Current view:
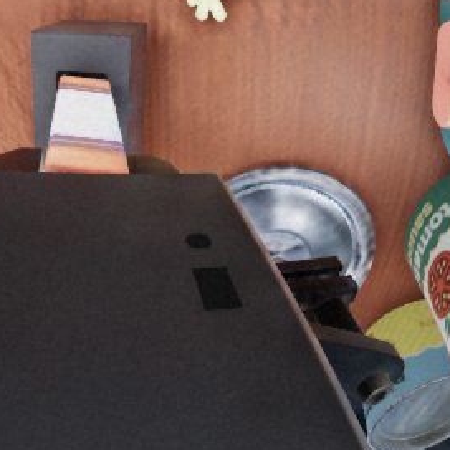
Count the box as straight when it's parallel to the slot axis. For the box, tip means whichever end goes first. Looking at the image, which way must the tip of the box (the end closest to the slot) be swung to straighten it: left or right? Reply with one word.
right
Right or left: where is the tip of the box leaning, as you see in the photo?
left
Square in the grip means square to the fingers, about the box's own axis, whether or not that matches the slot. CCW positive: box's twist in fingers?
-6°
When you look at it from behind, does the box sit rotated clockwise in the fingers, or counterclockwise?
clockwise
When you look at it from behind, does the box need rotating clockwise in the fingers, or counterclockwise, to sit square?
counterclockwise
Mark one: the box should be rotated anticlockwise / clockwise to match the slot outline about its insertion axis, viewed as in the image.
anticlockwise
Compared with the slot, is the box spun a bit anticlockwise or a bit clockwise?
clockwise
